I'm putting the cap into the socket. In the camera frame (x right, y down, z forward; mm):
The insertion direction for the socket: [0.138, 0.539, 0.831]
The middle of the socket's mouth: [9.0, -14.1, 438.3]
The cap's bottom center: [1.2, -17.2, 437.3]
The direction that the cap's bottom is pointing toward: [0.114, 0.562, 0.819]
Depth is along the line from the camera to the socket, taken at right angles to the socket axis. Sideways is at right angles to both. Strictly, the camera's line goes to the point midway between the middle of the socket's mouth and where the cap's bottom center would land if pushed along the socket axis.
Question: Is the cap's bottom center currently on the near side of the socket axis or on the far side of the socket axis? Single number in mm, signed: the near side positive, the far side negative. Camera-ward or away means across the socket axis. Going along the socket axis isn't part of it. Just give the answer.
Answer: -3.2
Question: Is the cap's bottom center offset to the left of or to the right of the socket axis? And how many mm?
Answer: left, 6.9 mm
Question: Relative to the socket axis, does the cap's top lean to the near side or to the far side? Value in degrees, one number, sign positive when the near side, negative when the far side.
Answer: -1.2
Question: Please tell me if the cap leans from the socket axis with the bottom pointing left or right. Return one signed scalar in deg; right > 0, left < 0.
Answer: -1.6
